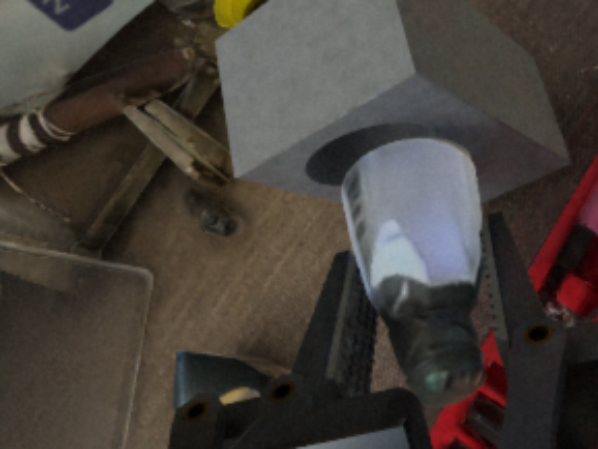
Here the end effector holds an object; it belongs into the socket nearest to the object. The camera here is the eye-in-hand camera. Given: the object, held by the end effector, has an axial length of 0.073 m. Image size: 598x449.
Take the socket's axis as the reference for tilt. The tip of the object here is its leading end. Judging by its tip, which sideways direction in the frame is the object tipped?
Right
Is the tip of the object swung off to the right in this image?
Yes.
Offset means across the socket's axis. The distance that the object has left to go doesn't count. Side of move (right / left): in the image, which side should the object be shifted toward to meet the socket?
Left
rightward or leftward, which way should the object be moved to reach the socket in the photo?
leftward
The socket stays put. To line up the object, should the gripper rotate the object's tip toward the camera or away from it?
Rotate the tip 8° toward the camera.
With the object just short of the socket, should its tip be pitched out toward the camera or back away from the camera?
Out toward the camera
